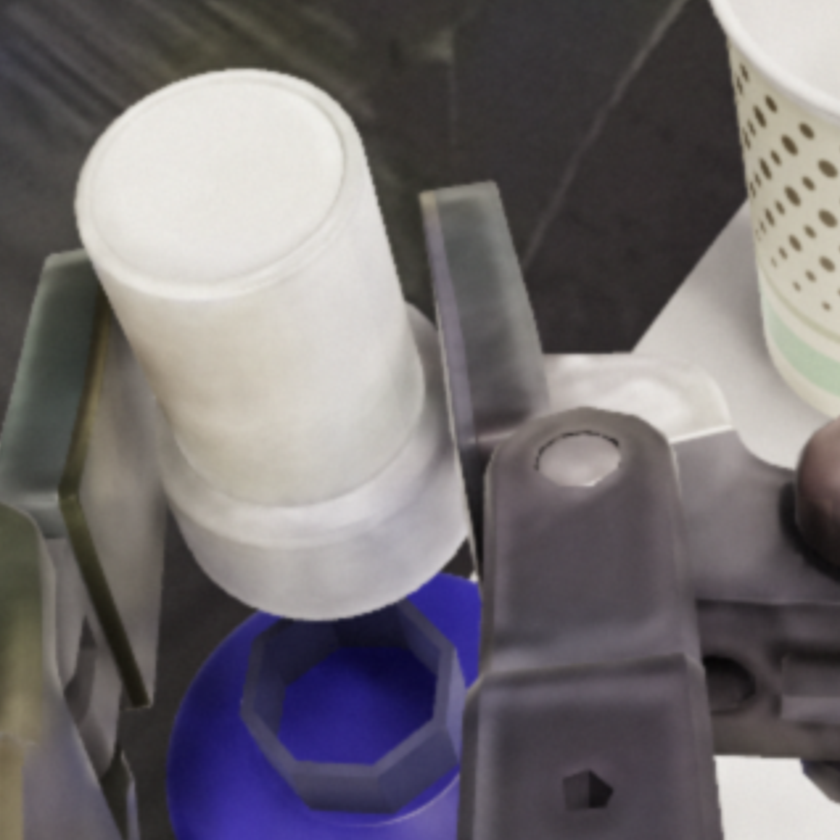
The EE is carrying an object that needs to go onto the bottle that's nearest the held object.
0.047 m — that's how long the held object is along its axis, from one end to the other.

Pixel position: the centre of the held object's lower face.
[329, 484]
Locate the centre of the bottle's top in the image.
[346, 681]
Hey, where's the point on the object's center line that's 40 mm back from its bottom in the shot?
[238, 230]
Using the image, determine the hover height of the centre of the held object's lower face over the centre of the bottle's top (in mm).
25.7 mm
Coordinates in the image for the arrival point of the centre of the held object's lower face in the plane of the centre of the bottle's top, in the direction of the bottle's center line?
[372, 604]
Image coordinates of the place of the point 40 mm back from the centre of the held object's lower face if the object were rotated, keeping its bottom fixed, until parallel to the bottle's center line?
[234, 212]
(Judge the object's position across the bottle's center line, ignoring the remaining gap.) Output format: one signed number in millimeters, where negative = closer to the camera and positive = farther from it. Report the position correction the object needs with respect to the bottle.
-7.6
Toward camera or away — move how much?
7.6 mm toward the camera.
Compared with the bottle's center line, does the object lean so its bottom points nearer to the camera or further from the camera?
Further
